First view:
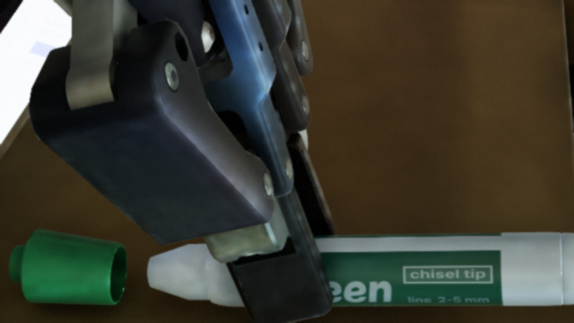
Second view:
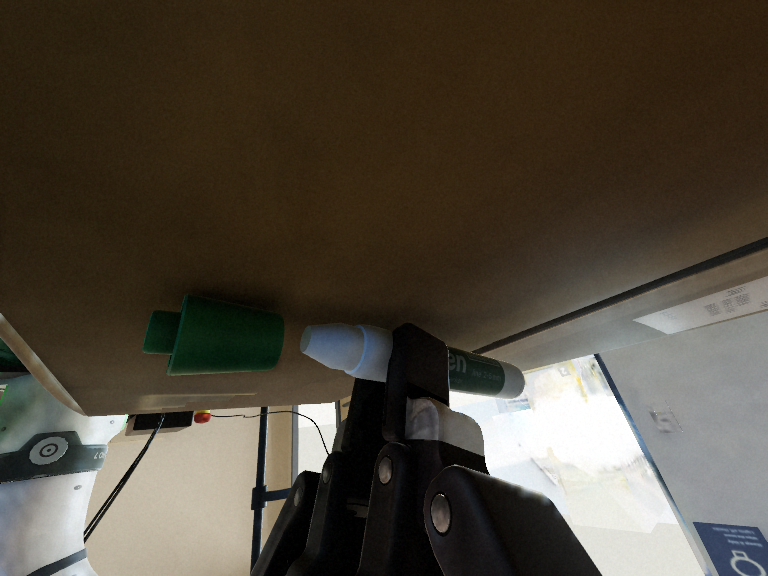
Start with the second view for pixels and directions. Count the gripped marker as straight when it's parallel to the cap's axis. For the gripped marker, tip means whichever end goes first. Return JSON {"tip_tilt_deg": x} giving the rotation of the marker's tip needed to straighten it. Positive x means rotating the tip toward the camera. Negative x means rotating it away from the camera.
{"tip_tilt_deg": 3}
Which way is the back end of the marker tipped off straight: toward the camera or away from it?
The back end is tipped toward the camera.
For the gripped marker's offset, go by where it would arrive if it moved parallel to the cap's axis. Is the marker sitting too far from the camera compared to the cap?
No
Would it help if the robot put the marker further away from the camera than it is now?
Yes
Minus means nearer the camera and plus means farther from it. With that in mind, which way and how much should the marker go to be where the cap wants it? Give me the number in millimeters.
+3 mm
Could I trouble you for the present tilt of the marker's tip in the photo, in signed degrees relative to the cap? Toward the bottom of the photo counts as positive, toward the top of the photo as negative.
-6°
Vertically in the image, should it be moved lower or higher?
Lower
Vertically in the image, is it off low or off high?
High
